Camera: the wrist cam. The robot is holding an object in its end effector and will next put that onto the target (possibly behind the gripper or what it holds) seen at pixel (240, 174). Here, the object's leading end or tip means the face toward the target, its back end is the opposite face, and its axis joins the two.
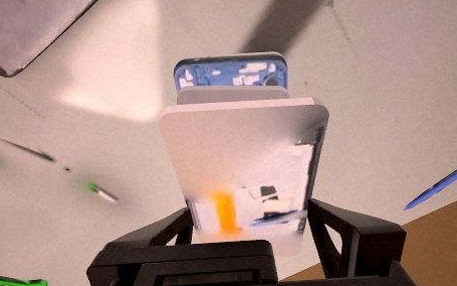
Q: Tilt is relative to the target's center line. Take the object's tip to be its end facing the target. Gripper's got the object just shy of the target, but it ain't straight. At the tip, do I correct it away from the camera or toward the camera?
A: Away
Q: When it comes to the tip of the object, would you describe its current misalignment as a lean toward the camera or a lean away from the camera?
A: Toward
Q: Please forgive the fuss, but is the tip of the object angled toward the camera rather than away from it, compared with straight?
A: Yes
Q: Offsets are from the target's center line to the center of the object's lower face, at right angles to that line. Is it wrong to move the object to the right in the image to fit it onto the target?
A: Yes
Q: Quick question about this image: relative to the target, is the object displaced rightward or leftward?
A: It's displaced rightward.
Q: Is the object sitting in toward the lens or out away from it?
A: in
